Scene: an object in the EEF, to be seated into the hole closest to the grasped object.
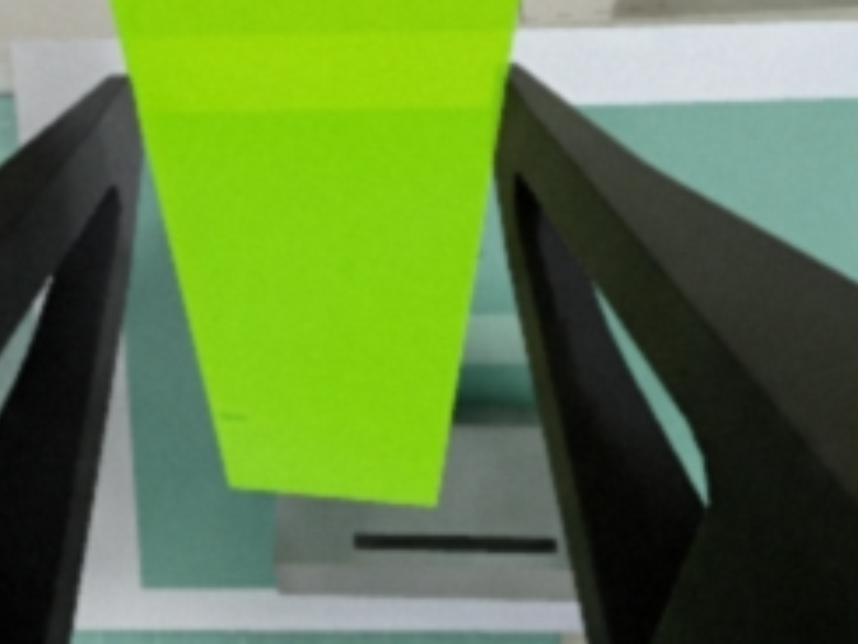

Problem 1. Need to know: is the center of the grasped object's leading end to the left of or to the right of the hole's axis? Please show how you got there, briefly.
Leading end at (331,490), hole at (454,543)
Gap along the axis ≈ 19.9 mm
Pushed straight in, it lands at (333,518)
Its miss has a component of 124.0 px to the left
Scale that way ≈ 4.03 px/mm
Offset = 124.0 / 4.03 = 30.8 mm
Final answer: Left
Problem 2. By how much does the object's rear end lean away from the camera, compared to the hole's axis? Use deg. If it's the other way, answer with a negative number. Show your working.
Leading end at (331,490)
50 mm back along its center line: (327,399)
If it were straight, that would be at (327,403)
The difference has a component of 4.0 px further from the camera
At about 5.15 px/mm, that's 4.0 / 5.15 = 0.8 mm
Its rear end leans asin(0.8 / 50) = 1° that way, so its leading end points nearer to the camera
Final answer: 1
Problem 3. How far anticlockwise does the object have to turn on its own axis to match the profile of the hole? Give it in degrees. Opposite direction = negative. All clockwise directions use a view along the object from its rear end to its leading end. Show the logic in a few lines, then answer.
Across its leading end, its midline runs from (231,481) to (434,500)
Matched to the hole, that would run from (231,488) to (433,492)
So it's rolled about 4° clockwise
Final answer: 4
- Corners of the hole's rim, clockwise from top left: (353,533), (555,537), (558,554), (354,549)
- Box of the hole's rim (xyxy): [353, 533, 558, 554]
